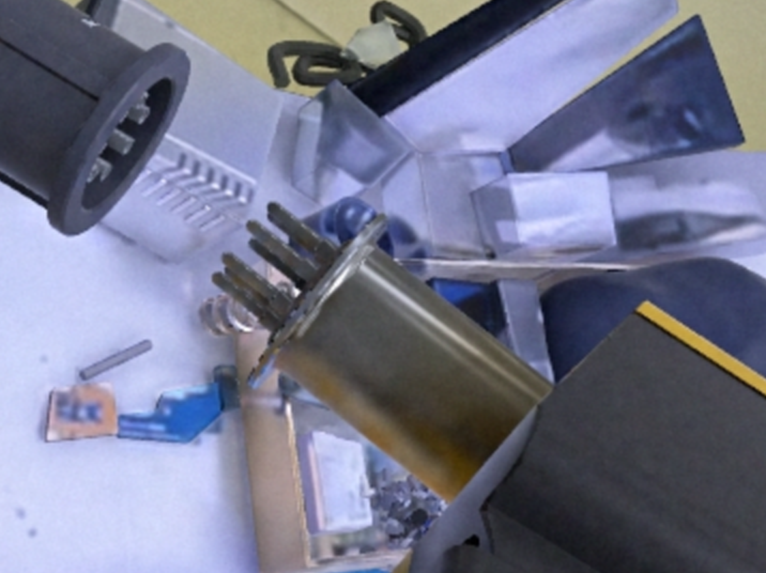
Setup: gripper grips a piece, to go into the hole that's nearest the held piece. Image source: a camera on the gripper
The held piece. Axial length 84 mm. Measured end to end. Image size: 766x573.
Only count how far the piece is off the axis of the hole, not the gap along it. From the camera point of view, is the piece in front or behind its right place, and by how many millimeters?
In front, 1.8 mm
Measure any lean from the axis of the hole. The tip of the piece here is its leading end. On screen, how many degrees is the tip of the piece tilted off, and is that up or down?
6°, up
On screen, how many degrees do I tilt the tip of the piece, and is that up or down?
6°, down
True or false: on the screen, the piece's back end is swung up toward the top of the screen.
False
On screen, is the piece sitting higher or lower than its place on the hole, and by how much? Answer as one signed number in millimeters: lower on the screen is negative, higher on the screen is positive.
-2.8 mm
